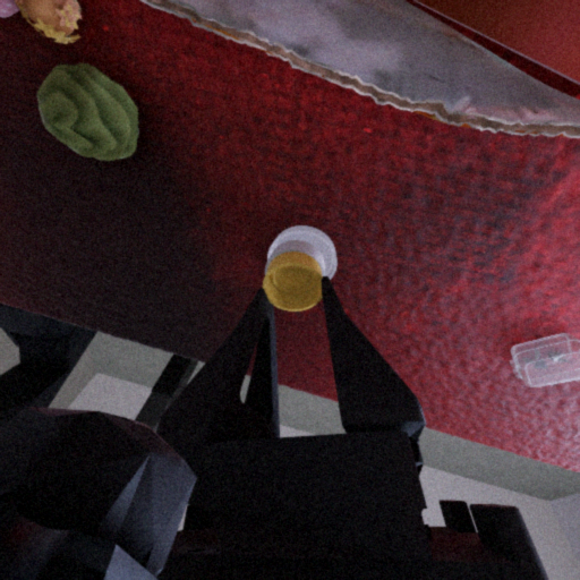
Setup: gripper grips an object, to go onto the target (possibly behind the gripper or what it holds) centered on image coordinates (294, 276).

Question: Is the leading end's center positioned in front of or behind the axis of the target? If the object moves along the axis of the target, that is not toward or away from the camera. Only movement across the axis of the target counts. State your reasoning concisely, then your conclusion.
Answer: Leading end at (294, 273), target at (294, 276)
Gap along the axis ≈ 4.8 mm
Pushed straight on, it lands at (295, 269)
Its miss has a component of 7.2 px toward the viewer
Scale that way ≈ 1.44 px/mm
Offset = 7.2 / 1.44 = 5.0 mm
Answer: In front
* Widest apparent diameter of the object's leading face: 54 px
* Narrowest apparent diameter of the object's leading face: 44 px
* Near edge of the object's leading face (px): (300, 250)
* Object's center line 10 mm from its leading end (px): (293, 285)
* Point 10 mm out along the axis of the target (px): (291, 286)
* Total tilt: 6°
